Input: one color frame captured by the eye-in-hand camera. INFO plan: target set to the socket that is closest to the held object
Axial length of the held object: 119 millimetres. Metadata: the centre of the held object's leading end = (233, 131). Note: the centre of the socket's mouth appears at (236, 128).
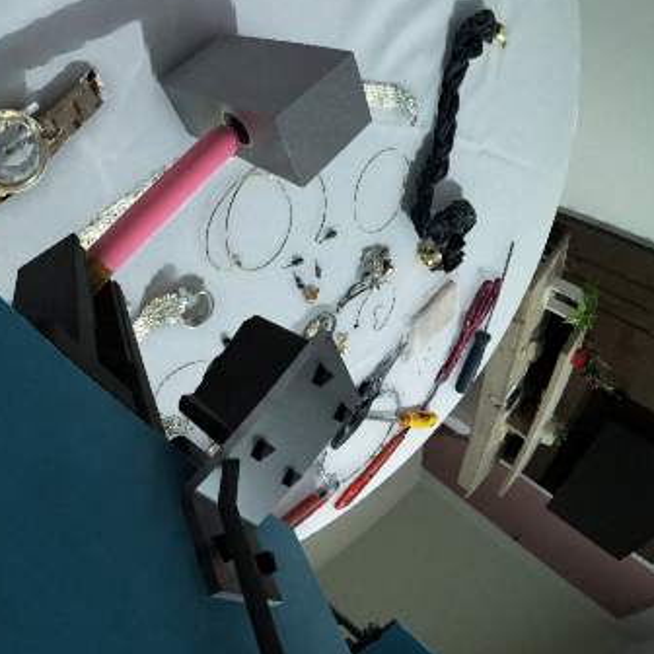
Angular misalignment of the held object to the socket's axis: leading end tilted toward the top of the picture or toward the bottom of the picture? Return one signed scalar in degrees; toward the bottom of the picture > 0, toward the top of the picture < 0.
-4
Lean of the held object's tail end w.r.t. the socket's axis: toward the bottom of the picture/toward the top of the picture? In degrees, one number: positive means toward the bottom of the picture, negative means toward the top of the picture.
4
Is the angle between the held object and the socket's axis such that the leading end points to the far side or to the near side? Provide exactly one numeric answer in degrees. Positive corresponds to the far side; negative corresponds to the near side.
8
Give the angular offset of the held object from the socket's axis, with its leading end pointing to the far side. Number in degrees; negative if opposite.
8
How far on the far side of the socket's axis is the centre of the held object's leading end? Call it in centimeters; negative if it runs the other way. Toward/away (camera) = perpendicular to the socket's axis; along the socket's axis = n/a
-0.02
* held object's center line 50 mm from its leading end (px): (140, 222)
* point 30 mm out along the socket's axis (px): (177, 178)
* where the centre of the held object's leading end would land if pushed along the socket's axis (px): (236, 128)
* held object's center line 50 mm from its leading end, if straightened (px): (131, 216)
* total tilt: 9 degrees
